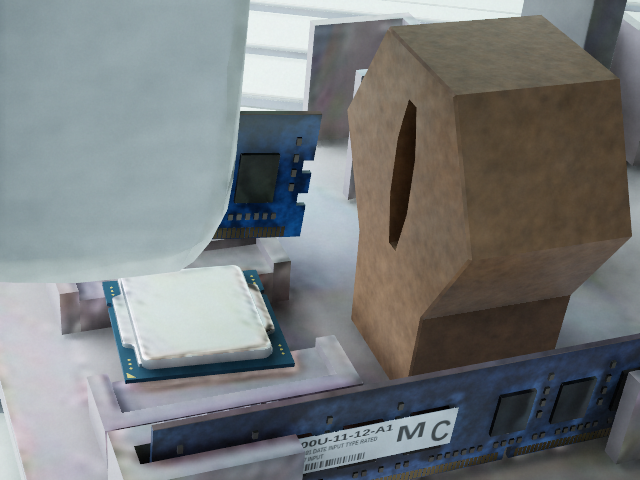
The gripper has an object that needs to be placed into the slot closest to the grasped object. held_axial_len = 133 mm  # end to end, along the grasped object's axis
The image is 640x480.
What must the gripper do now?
Tilt the object's rear end 5.5° down in the image, pivoting on its leading end. Shift the object 2.8 mm down in the image and 3.9 mm towards the camera. Then push it straight in.
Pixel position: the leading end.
[309, 175]
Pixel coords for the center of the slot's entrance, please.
[402, 177]
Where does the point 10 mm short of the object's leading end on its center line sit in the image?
[265, 176]
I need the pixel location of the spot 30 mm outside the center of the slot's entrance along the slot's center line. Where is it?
[270, 194]
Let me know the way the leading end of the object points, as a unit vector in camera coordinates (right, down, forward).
[0.94, -0.03, 0.34]
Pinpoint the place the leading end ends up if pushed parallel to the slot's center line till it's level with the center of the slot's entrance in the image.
[393, 165]
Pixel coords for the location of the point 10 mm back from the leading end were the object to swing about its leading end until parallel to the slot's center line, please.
[265, 180]
